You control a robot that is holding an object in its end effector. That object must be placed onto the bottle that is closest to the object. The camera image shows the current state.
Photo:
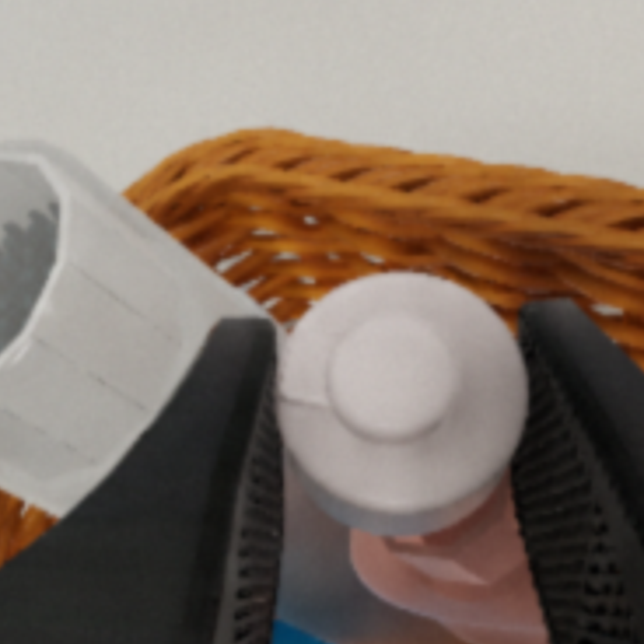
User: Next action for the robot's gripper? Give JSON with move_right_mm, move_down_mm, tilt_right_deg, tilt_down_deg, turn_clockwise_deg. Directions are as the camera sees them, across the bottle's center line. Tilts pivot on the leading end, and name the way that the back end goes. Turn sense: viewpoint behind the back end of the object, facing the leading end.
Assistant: {"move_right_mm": -0.3, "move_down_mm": 2.6, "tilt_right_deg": -25, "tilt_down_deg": -7, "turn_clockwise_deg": 0}
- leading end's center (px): (398, 426)
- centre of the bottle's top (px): (436, 479)
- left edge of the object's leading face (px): (283, 432)

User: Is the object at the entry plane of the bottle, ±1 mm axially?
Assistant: no
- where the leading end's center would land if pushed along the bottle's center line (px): (438, 459)
